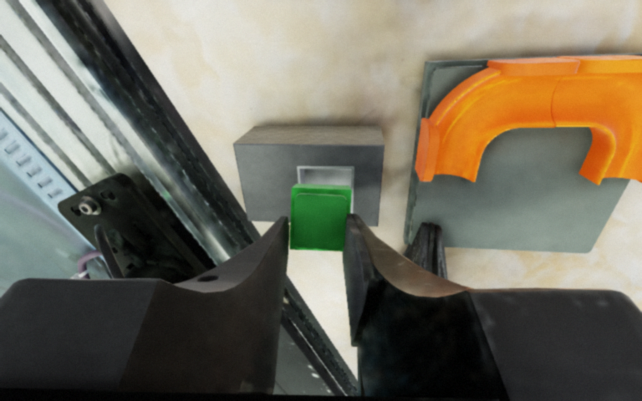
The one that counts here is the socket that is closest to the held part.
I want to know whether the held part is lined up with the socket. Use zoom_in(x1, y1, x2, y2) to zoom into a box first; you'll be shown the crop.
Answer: zoom_in(250, 150, 400, 300)
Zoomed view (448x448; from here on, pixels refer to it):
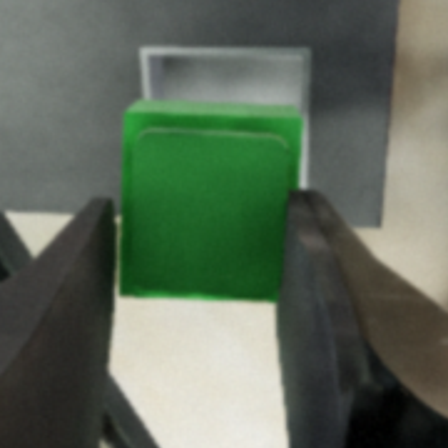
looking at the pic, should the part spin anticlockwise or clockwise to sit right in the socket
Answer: anticlockwise
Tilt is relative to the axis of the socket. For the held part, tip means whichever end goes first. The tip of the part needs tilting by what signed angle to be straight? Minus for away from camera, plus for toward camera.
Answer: +21°
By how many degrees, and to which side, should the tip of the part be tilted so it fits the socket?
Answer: 2° to the right
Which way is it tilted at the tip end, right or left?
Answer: left
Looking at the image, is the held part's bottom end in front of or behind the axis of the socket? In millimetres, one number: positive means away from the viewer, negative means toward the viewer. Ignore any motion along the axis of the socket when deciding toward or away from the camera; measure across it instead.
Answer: +3.0
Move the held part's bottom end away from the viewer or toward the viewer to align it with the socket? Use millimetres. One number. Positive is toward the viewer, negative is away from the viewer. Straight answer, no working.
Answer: +3.0
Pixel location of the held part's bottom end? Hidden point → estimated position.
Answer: (212, 185)
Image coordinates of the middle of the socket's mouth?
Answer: (226, 128)
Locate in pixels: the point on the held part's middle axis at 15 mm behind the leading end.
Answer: (211, 203)
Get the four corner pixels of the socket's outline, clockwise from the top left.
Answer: (147, 52), (302, 55), (299, 199), (157, 193)
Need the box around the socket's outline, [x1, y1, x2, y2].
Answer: [147, 52, 302, 199]
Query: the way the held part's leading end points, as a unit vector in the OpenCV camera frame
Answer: [0.01, -0.16, 0.99]
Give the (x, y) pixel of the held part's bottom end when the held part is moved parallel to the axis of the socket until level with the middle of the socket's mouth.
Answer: (222, 140)
